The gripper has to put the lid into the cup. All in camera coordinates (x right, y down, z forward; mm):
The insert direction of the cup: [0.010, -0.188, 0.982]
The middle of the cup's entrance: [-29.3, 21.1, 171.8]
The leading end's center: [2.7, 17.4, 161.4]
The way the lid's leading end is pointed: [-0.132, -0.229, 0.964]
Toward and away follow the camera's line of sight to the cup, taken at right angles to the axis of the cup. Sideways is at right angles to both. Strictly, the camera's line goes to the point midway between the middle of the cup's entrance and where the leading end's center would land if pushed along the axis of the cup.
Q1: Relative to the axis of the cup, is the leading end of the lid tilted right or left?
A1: Left

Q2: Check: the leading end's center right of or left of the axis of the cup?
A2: Right

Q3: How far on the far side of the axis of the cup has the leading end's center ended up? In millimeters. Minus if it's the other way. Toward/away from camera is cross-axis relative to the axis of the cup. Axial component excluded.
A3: -14.6

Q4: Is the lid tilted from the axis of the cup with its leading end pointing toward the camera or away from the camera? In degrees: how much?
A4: 0°
